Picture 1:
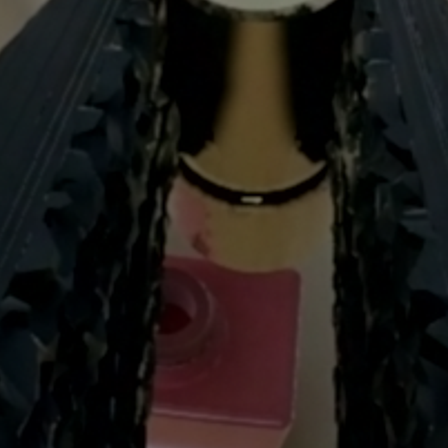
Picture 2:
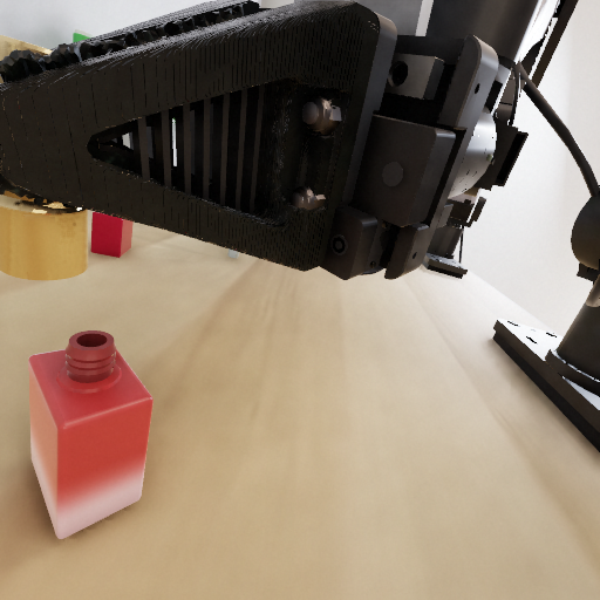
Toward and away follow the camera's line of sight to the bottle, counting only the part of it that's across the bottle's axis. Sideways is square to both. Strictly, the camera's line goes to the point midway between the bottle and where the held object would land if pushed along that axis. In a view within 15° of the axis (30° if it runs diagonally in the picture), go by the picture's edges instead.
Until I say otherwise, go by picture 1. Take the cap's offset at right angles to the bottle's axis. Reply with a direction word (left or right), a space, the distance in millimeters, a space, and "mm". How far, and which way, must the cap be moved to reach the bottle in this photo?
left 9 mm
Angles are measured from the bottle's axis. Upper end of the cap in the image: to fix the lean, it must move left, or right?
right
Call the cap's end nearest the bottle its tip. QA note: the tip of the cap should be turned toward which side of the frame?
Left
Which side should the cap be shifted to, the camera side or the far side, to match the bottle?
The camera side, 8 mm.
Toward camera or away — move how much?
8 mm toward the camera.
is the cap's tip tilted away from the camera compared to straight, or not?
no
